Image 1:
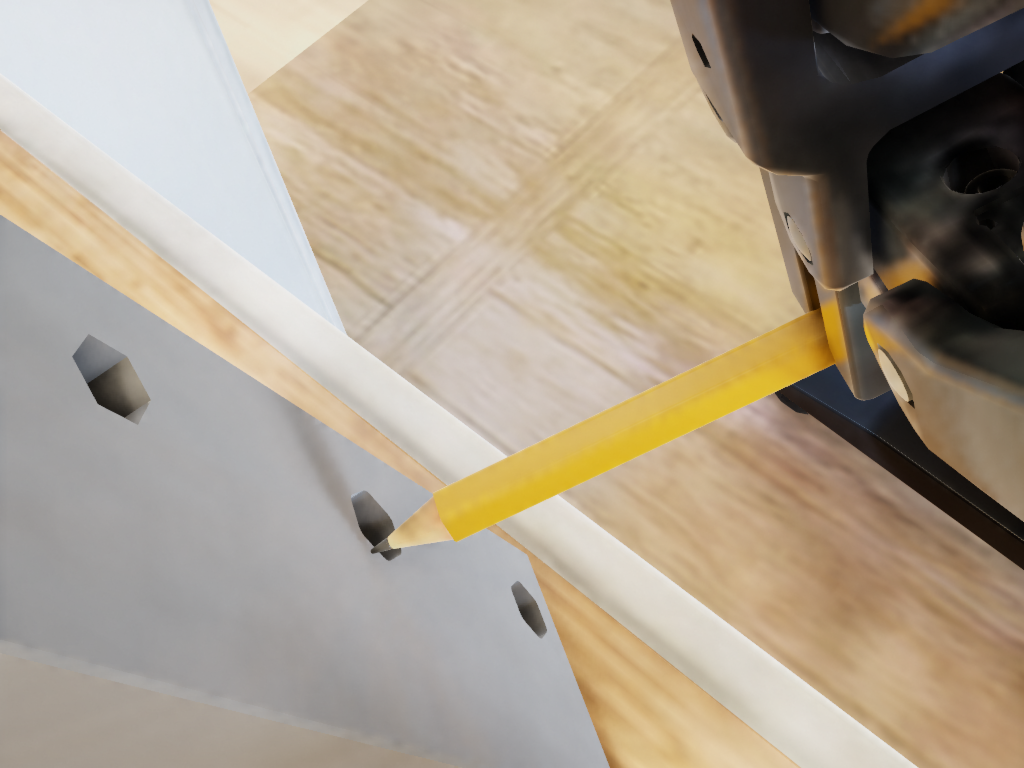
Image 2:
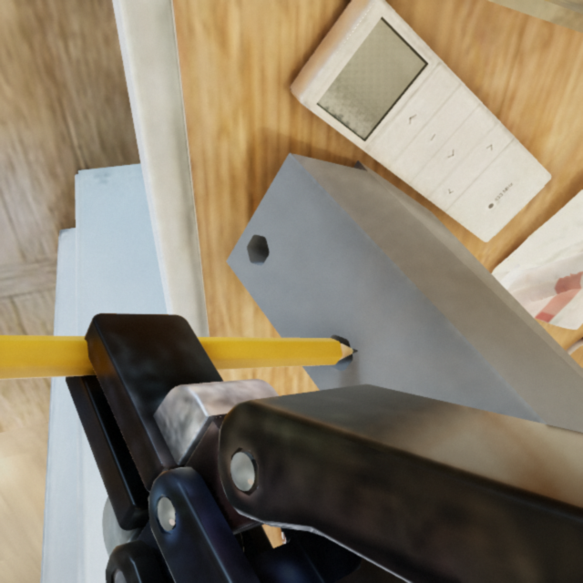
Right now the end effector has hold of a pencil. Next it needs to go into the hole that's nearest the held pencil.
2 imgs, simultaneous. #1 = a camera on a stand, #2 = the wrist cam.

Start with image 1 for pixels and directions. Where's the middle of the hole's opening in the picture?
[376, 524]

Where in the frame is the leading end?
[371, 552]

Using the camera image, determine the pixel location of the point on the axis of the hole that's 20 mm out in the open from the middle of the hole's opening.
[492, 455]

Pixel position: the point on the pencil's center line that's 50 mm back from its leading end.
[705, 392]

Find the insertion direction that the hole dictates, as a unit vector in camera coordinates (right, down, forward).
[-0.84, 0.51, 0.21]

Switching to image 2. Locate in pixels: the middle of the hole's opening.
[338, 352]

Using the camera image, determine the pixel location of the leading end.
[357, 350]

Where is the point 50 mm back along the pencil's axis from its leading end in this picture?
[230, 353]

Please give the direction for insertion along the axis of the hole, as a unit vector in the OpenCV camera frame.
[0.68, -0.03, 0.73]

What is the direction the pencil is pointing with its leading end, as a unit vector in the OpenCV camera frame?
[0.71, 0.07, 0.70]

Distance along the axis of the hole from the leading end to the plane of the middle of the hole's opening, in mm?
0 mm

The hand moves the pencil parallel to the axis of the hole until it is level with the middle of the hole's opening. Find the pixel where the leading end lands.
[357, 350]

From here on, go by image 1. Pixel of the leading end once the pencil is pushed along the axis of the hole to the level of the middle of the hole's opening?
[369, 553]

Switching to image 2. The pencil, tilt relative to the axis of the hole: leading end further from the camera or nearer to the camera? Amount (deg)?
Nearer, 1.6 degrees

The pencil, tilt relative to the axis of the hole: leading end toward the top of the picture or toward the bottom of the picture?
Down

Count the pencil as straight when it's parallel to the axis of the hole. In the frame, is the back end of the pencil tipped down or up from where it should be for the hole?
up

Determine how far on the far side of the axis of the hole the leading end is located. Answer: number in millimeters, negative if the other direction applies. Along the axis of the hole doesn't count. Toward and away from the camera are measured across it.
-8

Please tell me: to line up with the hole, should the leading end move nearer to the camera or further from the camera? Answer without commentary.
Further
